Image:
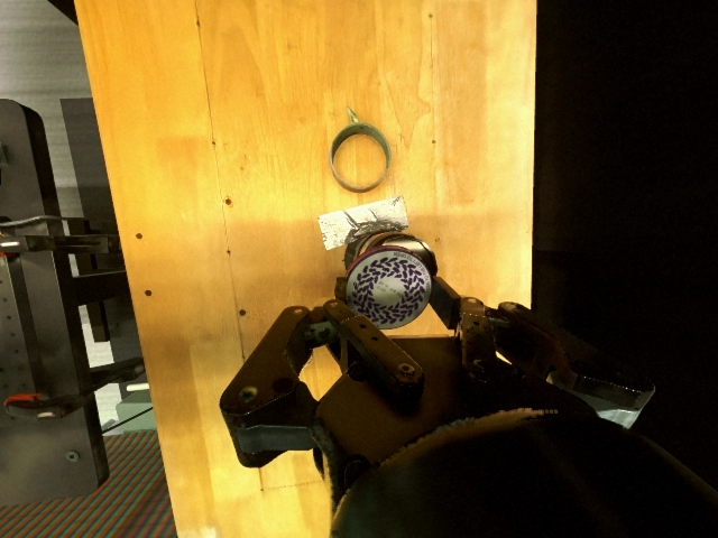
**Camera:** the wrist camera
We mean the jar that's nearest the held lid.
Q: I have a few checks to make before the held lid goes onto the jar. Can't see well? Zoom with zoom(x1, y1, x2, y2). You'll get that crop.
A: zoom(290, 200, 480, 390)
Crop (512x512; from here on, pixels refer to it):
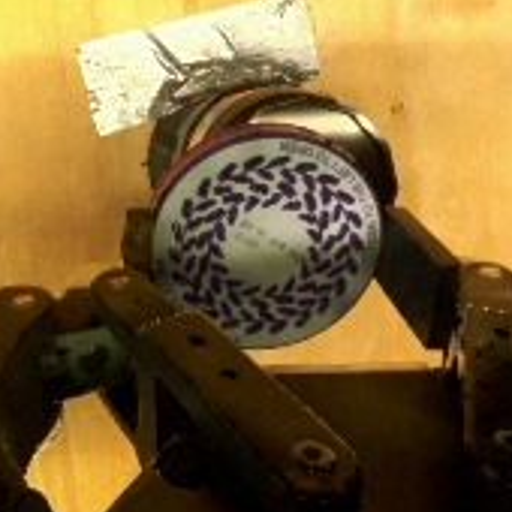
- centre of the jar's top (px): [308, 189]
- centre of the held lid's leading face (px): [260, 235]
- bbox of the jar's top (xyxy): [218, 97, 397, 278]
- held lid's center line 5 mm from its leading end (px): [264, 243]
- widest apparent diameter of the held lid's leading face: 235 px
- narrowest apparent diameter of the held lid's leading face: 210 px
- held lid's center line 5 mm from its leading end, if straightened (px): [263, 239]
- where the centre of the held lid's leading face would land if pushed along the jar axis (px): [246, 220]

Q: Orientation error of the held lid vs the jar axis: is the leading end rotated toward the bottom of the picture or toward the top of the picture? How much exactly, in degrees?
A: 13 deg up

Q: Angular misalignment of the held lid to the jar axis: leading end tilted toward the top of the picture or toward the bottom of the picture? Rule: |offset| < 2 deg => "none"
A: up

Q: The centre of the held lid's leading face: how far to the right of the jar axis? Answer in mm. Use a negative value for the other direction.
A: -21

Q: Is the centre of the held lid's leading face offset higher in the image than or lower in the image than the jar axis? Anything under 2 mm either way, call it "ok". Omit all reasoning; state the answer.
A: lower
